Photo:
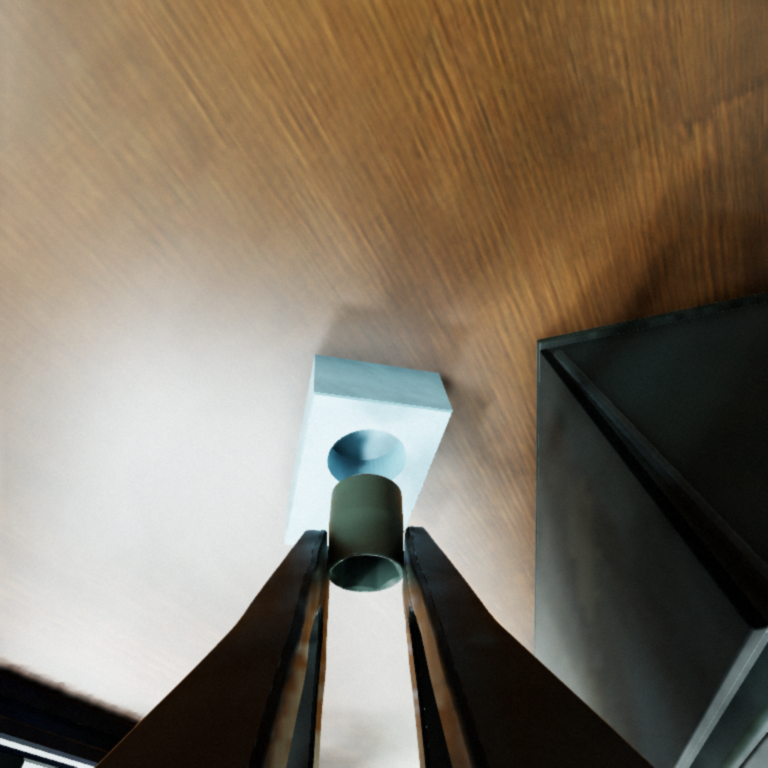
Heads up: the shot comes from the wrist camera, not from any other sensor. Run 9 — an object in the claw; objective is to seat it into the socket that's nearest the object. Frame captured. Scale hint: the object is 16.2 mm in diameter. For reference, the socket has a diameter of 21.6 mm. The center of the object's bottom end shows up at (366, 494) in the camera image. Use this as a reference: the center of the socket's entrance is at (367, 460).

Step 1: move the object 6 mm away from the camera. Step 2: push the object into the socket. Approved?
No. Swing the object's tail end 5 degrees right and 5 degrees towards the camera, pivoting on its leading end. Then make that move, and push it straight in.

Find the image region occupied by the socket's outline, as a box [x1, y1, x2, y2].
[327, 429, 406, 488]

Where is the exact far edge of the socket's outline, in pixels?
(370, 488)

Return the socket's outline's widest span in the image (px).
80 px

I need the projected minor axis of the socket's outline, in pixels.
58 px

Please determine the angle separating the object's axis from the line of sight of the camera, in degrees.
53 degrees

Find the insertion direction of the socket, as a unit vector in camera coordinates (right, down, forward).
[-0.11, -0.56, 0.82]

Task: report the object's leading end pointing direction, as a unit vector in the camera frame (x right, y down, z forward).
[-0.02, -0.64, 0.77]

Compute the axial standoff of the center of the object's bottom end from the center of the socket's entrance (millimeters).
18 mm

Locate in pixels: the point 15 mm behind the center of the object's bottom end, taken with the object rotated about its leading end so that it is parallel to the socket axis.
(372, 551)

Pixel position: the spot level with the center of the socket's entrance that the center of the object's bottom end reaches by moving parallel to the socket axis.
(361, 443)

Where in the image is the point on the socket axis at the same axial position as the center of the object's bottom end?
(373, 512)
